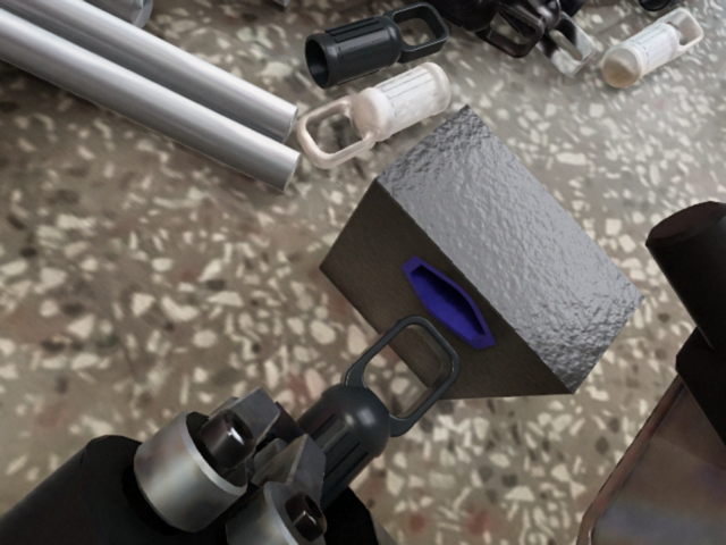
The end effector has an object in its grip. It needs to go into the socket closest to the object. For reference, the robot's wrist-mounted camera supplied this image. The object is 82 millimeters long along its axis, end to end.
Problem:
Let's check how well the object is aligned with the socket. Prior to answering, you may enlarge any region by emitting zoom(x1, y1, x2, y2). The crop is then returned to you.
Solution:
zoom(240, 210, 520, 490)
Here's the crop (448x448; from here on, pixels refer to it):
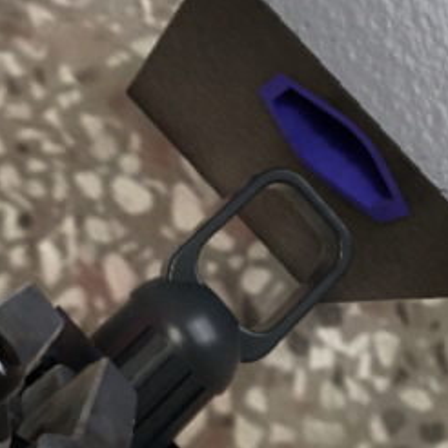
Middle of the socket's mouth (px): [331, 150]
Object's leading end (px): [317, 203]
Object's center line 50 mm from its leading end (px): [148, 368]
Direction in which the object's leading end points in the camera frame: [0.72, -0.62, 0.30]
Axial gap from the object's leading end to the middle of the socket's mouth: 6.6 mm
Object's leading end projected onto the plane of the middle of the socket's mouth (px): [336, 183]
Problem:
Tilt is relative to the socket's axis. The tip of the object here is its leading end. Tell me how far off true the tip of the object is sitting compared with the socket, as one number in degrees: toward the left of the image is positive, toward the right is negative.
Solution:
-1.7°
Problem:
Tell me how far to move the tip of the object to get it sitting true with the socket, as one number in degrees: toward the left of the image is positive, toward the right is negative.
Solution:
1.7°
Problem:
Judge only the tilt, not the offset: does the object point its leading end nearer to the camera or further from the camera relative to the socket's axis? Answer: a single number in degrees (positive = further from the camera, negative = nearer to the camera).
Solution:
-3.9
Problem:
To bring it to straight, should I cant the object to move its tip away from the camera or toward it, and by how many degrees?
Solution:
Tip away from the camera, 3.9°
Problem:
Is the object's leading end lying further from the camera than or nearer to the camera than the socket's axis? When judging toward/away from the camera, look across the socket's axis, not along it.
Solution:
Further
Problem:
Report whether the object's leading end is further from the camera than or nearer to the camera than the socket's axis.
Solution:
Further
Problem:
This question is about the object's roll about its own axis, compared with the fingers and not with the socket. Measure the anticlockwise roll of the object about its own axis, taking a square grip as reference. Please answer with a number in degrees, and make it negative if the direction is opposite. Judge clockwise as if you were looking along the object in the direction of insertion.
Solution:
4.9
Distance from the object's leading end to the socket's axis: 12.0 mm
